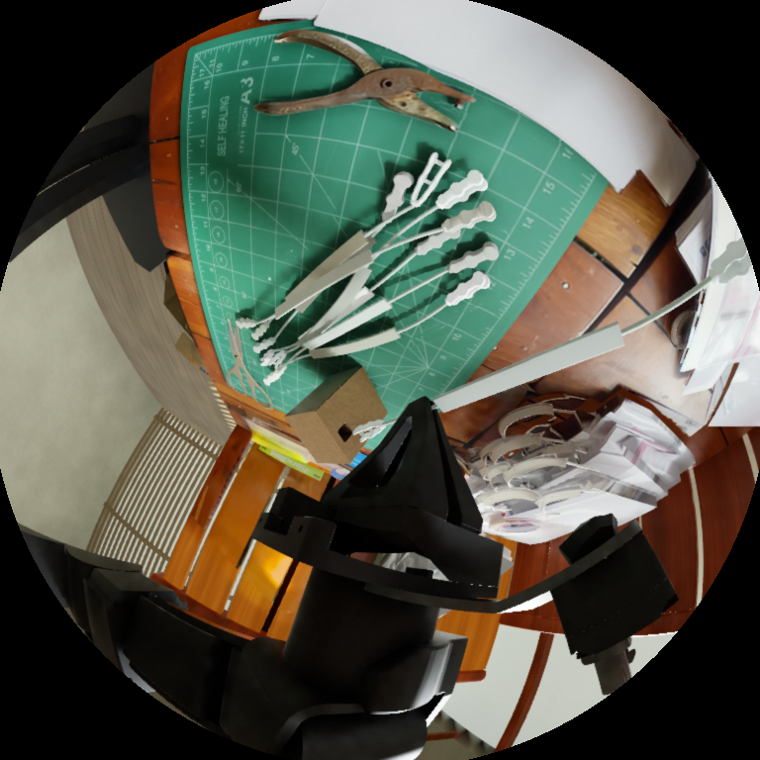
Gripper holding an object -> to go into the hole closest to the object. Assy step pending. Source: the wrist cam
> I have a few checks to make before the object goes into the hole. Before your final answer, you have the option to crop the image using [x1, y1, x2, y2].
[310, 380, 420, 490]
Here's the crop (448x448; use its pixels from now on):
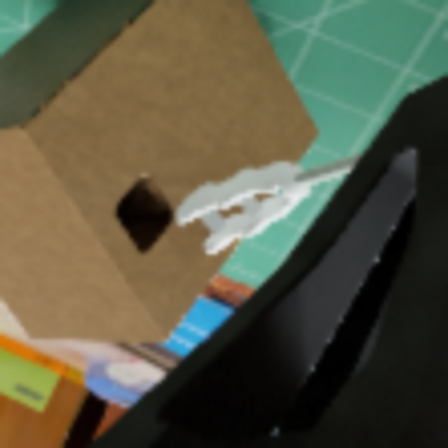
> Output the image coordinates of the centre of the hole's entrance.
x=145, y=213
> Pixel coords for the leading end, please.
x=200, y=222
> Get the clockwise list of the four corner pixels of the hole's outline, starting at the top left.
x=147, y=169, x=176, y=216, x=143, y=257, x=112, y=209
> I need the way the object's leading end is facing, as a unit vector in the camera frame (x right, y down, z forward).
[-0.56, 0.35, 0.75]
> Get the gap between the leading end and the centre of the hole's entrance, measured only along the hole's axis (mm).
23.9 mm
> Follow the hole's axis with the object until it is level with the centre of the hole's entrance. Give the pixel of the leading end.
x=114, y=229
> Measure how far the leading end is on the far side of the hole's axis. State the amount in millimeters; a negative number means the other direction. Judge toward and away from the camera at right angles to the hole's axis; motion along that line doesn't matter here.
-8.9
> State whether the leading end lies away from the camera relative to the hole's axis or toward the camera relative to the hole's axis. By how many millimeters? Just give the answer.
Toward, 8.9 mm
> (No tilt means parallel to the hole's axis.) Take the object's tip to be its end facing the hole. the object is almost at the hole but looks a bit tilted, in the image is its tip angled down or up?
its tip is angled down.
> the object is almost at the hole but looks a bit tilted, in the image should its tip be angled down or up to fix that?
its tip should be angled up.
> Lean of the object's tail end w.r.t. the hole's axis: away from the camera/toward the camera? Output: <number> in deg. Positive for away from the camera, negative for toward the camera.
-15
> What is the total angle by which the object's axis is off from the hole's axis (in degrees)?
17 deg
